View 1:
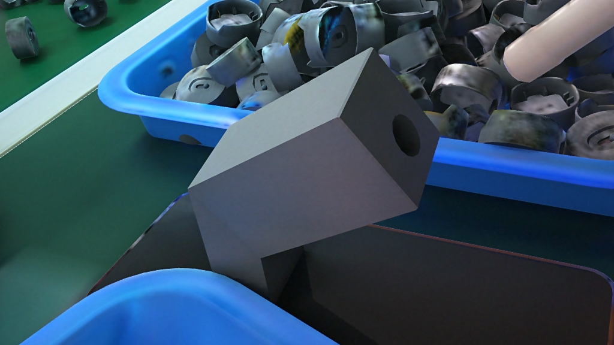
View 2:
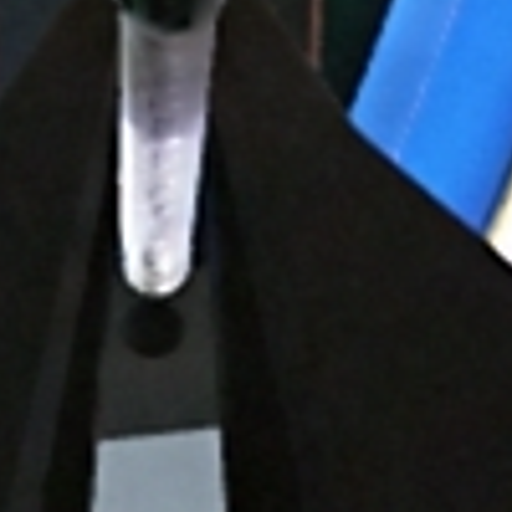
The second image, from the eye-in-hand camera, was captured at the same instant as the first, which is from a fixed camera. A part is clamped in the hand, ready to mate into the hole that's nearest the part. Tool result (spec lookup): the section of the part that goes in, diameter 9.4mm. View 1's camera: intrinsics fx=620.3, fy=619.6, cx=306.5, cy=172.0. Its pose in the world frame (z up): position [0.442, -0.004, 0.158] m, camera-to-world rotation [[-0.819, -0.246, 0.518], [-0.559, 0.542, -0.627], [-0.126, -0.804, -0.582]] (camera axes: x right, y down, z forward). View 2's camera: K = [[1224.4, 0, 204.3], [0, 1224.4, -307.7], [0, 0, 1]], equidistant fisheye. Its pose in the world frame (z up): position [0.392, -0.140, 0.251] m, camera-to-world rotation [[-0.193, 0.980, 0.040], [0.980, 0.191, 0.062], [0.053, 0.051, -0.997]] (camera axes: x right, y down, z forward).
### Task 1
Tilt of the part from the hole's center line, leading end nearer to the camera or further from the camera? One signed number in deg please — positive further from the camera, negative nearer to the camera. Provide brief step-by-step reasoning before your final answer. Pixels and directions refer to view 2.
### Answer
Leading end at [155, 266]
50 mm back along its center line: [163, 133]
If it were straight, that would be at [167, 55]
The difference has a component of 72.1 px nearer to the camera
At about 7.25 px/mm, that's 72.1 / 7.25 = 9.9 mm
Its rear end leans asin(9.9 / 50) = 11° that way, so its leading end points further from the camera
=> 11

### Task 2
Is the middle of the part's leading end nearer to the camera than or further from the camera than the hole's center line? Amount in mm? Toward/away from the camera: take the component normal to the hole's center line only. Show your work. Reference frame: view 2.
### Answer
View 2: leading end at [155, 266], hole at [152, 328]
View 1: leading end at [514, 67], hole at [406, 135]
Let g be the gap along the axis, d the offset away from view 2's camera, and s the offset to the right in view 2
s ≈ -0.1 mm
In view 2 it looks 9.1 mm out along the axis: 0.43 g + 0.9 d = 9.1
In view 1 it looks 25.9 mm out along the axis: 0.85 g + 0.17 d - 0.49 s = 25.9
Solving: g = 31.4 mm, d = -4.9 mm
=> Nearer, 4.9 mm

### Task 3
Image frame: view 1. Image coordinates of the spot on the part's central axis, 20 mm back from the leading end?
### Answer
[599, 8]

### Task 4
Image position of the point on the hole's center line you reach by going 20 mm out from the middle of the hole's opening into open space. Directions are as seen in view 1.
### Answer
[478, 105]

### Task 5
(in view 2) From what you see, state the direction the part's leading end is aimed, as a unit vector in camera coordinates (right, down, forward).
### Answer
[-0.05, 0.69, 0.72]

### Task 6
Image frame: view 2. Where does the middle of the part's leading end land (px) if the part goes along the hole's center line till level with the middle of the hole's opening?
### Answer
[150, 354]

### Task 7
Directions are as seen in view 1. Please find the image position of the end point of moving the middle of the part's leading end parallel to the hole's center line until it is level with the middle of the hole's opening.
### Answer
[396, 119]

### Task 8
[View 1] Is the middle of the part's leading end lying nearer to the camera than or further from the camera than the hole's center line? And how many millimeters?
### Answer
Nearer, 1.4 mm

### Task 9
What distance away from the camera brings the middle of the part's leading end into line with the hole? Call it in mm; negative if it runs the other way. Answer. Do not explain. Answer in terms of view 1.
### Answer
1.4
